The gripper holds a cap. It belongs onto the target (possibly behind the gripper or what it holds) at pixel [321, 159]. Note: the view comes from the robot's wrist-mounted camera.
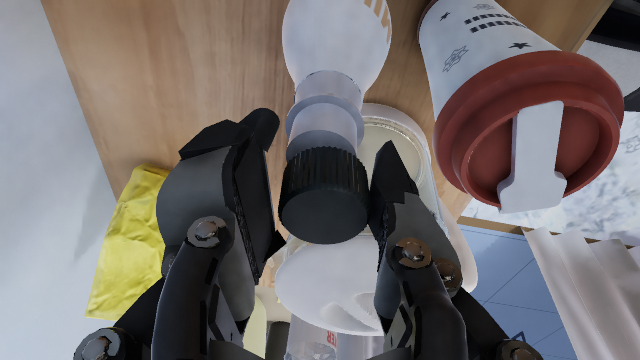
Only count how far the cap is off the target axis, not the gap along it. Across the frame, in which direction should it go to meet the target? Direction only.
left
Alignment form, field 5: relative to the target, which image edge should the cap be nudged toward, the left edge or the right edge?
Left edge
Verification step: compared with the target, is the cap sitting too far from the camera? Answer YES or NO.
YES
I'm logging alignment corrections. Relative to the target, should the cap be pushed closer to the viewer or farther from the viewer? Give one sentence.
It should be pushed closer to the viewer.
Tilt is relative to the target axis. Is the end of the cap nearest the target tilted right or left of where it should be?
left
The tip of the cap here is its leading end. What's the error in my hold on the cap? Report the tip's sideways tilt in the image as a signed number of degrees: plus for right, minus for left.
-3.2°
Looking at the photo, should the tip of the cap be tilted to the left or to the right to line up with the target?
To the right.
